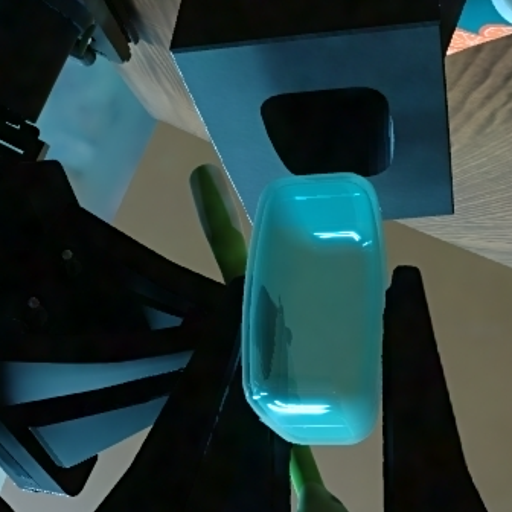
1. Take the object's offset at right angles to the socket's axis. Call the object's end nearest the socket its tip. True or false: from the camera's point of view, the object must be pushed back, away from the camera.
False

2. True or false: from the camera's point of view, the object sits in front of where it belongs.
False
